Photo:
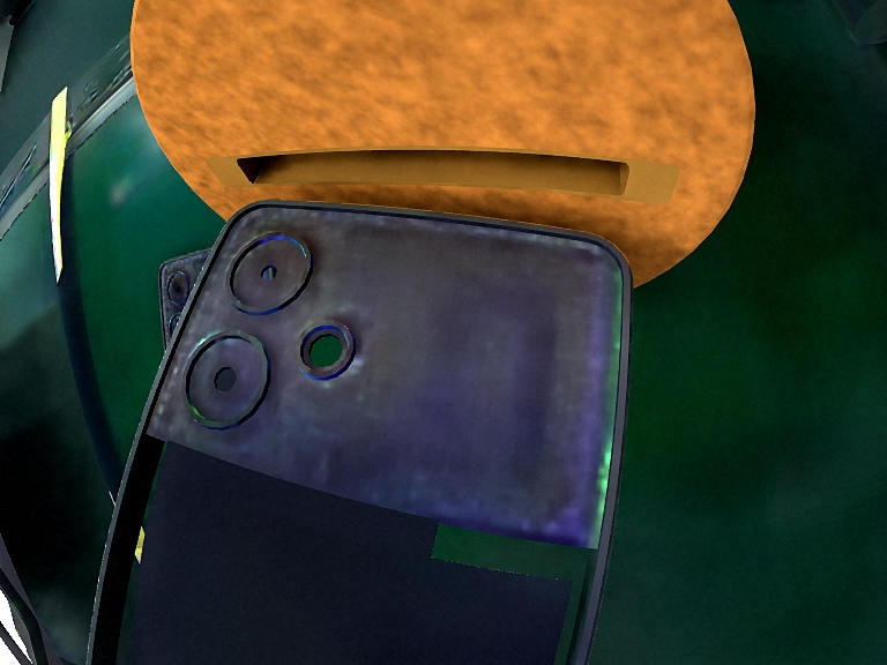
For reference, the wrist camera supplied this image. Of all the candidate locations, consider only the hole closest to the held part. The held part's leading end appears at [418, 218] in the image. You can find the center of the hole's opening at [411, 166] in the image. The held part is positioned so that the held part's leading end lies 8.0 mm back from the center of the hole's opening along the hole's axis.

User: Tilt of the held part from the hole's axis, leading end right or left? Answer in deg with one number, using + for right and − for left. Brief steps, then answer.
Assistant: Leading end at [418, 218]
50 mm back along its center line: [341, 499]
If it were straight, that would be at [344, 500]
The difference has a component of 3.7 px left
At about 6.88 px/mm, that's 3.7 / 6.88 = 0.5 mm
Its tail end leans asin(0.5 / 50) = 1° that way, so its leading end points right
Answer: +1

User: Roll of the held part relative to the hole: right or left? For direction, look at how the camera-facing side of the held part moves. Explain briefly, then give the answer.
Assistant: Across its leading end, its midline runs from [259, 206] to [607, 244]
Matched to the hole, that would run from [264, 213] to [610, 235]
So it's rolled about 4° right
Answer: Right

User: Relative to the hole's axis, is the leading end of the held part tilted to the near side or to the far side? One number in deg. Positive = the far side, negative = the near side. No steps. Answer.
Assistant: 0

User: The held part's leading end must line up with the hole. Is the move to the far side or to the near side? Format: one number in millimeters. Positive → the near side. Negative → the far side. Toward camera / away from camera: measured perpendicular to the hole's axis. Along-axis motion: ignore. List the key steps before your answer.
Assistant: Leading end at [418, 218], hole at [411, 166]
Gap along the axis ≈ 8.0 mm
Pushed straight in, it lands at [427, 186]
Its miss has a component of 14.6 px to the far side
Scale that way ≈ 3.44 px/mm
Offset = 14.6 / 3.44 = 4.2 mm
Answer: +4.2
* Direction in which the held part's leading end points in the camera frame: [0.21, -0.90, 0.38]
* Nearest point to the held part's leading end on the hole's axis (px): [400, 198]
